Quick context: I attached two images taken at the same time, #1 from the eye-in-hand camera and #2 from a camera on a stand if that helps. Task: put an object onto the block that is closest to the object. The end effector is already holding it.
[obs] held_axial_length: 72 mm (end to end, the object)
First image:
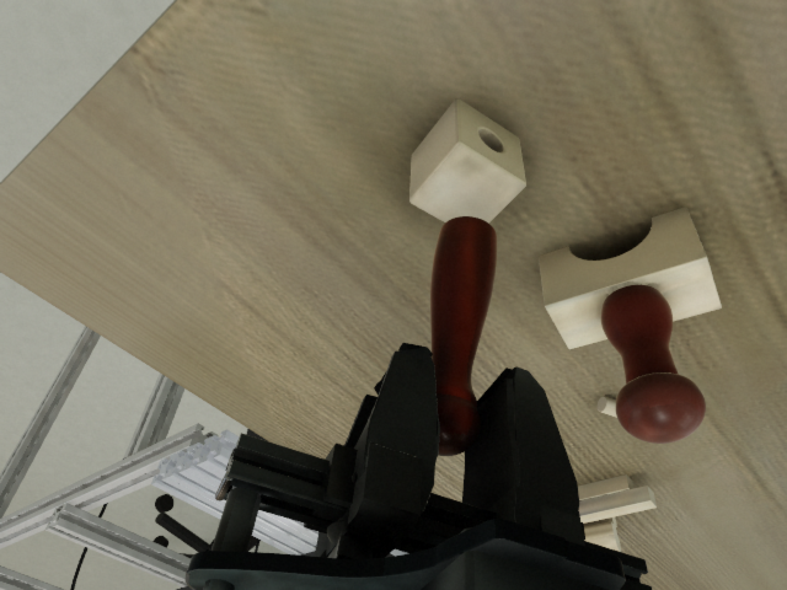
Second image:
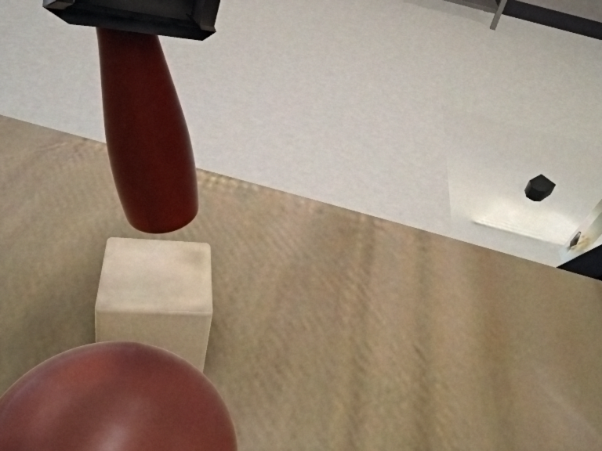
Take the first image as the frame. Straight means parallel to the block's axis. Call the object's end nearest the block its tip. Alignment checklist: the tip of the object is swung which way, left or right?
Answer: right

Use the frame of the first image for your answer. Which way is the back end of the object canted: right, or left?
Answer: It's canted left.

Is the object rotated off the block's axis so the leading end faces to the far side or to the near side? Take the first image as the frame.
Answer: Near side

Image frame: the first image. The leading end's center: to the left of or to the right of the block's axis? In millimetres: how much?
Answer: Right, 0.4 mm

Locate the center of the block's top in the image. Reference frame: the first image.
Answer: [466, 195]

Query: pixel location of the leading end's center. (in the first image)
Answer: [468, 233]

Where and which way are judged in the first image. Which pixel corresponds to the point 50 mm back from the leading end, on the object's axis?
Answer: [450, 375]

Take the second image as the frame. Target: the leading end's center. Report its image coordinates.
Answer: [163, 212]

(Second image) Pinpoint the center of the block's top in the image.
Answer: [157, 271]

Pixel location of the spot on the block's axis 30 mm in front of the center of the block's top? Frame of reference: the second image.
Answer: [164, 179]

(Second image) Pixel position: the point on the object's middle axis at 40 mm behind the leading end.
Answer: [132, 60]

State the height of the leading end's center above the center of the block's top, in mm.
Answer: 20.4 mm

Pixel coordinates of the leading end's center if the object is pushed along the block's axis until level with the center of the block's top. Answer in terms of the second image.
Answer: [158, 272]

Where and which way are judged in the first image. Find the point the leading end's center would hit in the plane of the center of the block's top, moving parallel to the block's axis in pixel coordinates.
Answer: [468, 195]
